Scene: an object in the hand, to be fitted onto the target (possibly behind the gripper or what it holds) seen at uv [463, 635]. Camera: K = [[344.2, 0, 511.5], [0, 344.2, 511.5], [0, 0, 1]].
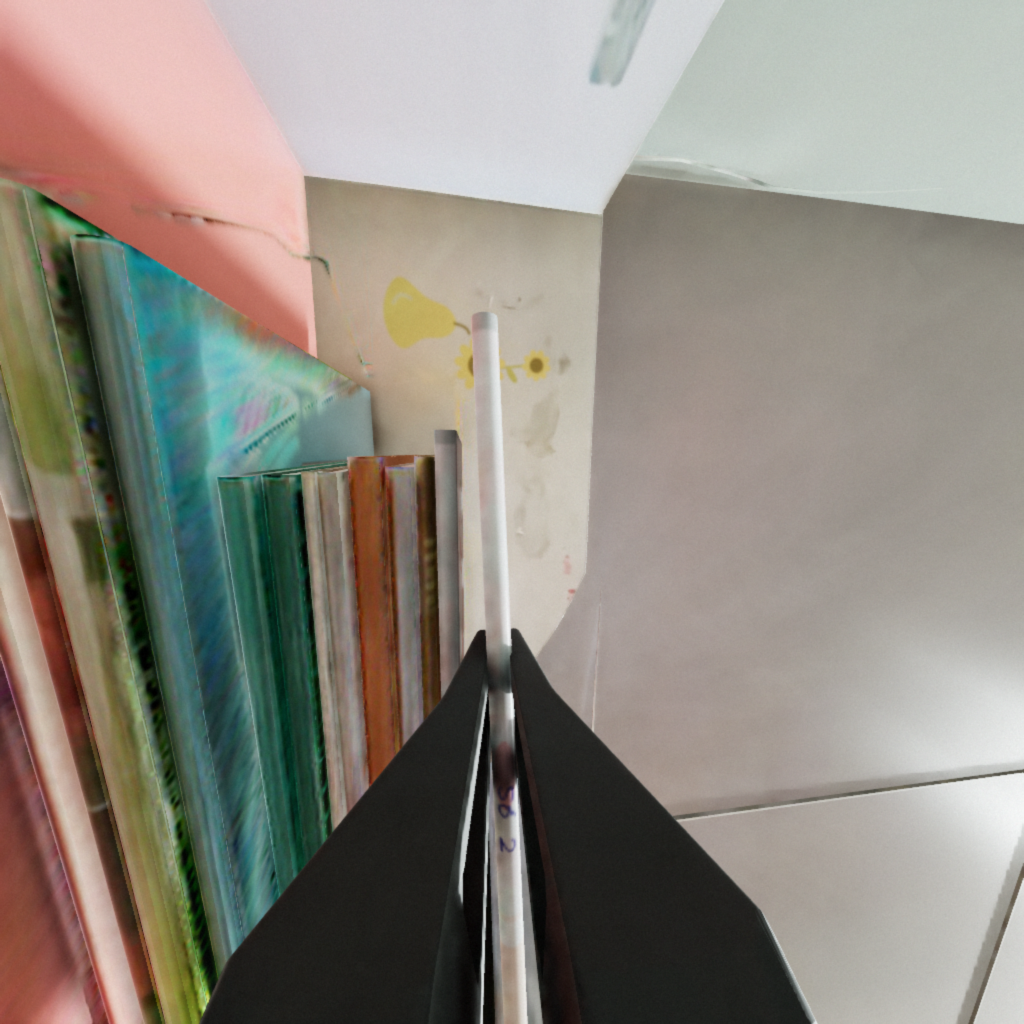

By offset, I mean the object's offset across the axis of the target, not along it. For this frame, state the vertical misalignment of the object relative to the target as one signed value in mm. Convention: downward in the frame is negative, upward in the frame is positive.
+2.2 mm
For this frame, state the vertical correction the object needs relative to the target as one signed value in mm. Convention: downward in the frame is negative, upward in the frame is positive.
-2.2 mm
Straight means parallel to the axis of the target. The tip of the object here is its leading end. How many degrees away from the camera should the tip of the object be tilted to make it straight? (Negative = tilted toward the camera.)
-5°
